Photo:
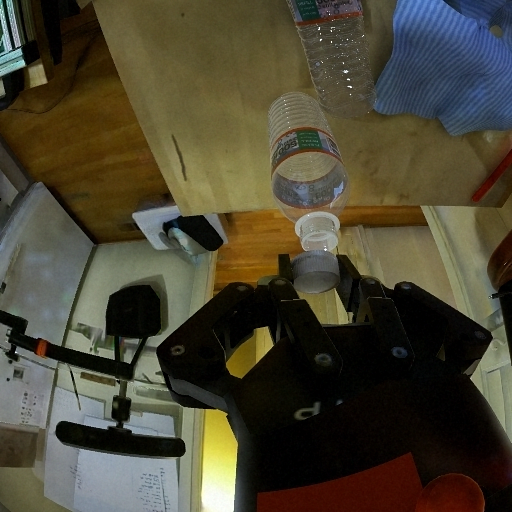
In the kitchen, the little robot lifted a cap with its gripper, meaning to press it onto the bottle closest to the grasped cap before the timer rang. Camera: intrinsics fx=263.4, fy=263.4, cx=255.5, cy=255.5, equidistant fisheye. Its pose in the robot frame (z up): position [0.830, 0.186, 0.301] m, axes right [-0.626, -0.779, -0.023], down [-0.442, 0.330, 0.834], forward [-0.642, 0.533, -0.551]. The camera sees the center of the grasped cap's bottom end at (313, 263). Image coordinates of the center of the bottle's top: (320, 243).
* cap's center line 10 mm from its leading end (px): (315, 277)
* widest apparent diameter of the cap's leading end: 48 px
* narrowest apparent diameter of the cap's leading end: 25 px
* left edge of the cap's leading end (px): (290, 266)
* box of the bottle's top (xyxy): [301, 231, 338, 253]
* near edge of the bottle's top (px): (318, 232)
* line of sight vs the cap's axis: 58°
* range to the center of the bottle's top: 17.8 cm
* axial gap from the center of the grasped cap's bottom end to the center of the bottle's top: 16.1 mm
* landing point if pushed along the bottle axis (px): (311, 242)
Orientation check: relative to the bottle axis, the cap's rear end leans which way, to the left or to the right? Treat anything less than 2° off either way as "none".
none
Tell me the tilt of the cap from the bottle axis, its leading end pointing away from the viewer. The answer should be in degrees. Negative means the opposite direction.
1
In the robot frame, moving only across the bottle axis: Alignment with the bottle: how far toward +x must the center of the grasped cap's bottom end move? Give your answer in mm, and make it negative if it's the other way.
-4.3
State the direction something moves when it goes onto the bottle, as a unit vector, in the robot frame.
[0.00, 0.00, -1.00]
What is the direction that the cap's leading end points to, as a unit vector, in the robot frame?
[-0.01, 0.02, -1.00]
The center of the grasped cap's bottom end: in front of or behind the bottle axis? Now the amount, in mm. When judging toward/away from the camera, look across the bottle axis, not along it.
2.3 mm in front
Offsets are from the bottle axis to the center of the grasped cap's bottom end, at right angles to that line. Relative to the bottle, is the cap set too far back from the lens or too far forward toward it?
Too far forward toward the lens, 2.3 mm.
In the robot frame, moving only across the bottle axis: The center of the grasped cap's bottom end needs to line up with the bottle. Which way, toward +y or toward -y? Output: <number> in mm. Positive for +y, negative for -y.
-4.2
